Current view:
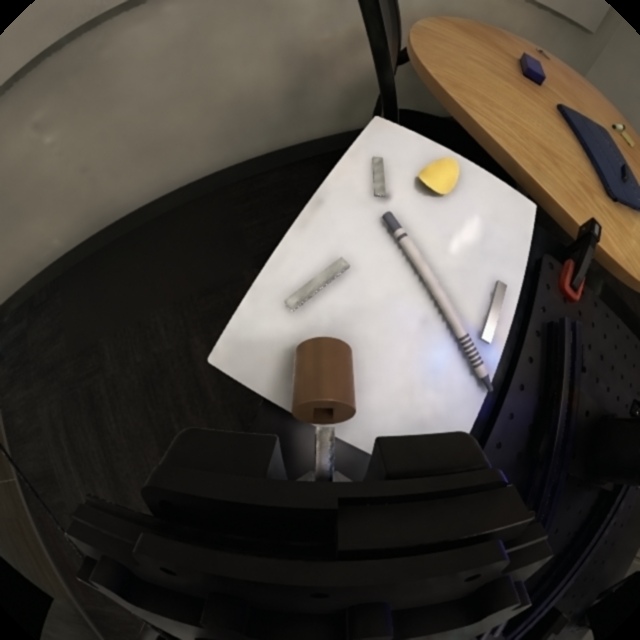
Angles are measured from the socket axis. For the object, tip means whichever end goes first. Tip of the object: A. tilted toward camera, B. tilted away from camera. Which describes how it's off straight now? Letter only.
A
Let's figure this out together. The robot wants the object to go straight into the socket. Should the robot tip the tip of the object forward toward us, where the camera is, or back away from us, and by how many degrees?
Back away from us, 16.2 degrees.
